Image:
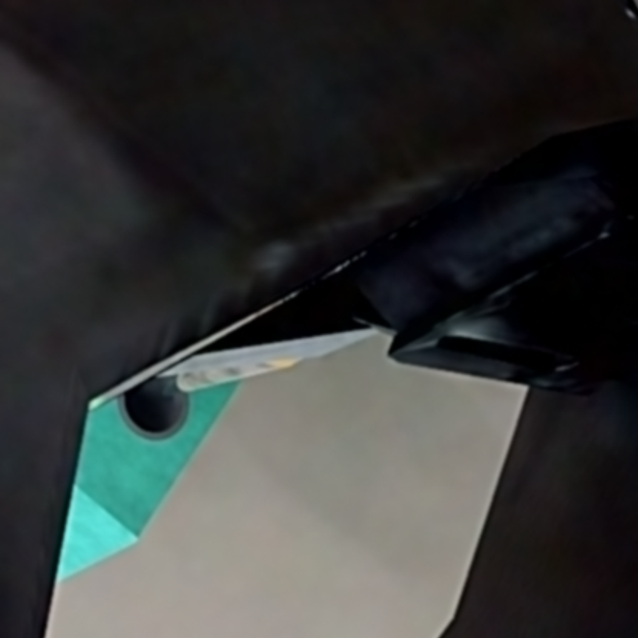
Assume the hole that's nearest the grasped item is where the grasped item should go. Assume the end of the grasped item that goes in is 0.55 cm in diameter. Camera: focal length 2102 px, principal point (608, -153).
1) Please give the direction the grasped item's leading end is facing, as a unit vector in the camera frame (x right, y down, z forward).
[-0.64, 0.45, 0.62]
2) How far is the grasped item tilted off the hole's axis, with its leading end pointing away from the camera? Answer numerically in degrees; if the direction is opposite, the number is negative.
-4
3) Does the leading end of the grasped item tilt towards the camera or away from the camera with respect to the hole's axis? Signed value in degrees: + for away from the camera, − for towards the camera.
-4
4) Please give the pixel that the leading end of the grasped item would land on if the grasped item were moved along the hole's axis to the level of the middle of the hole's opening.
(150, 401)
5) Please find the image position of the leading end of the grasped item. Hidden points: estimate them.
(164, 393)
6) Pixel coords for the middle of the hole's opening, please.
(153, 400)
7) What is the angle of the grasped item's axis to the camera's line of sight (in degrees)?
34°
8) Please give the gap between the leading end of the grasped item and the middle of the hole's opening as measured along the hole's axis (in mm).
2.9 mm
